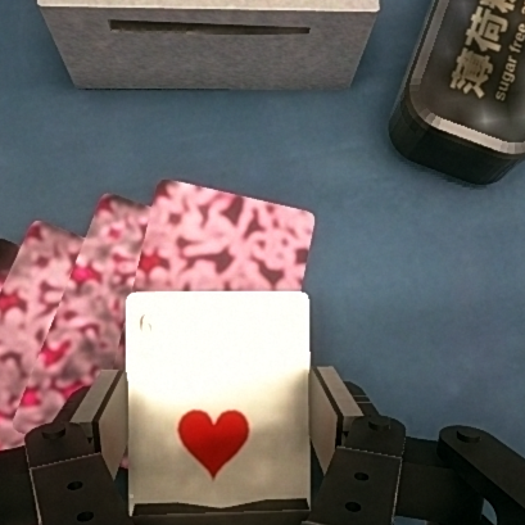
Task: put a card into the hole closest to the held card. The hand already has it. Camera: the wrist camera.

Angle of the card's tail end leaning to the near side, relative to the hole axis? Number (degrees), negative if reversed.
-8
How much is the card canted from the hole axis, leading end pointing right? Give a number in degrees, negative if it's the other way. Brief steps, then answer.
Leading end at (218, 291)
50 mm back along its center line: (220, 452)
If it were straight, that would be at (222, 456)
The difference has a component of 2.2 px left
At about 3.28 px/mm, that's 2.2 / 3.28 = 0.7 mm
Its tail end leans asin(0.7 / 50) = 1° that way, so its leading end points right
So: 1
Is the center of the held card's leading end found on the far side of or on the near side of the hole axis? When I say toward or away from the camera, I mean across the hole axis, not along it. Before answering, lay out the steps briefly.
Leading end at (218, 291), hole at (211, 29)
Gap along the axis ≈ 79.0 mm
Pushed straight in, it lands at (212, 53)
Its miss has a component of 23.8 px to the far side
Scale that way ≈ 2.31 px/mm
Offset = 23.8 / 2.31 = 10.3 mm
So: Far side
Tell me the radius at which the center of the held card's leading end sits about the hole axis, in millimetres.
10.3
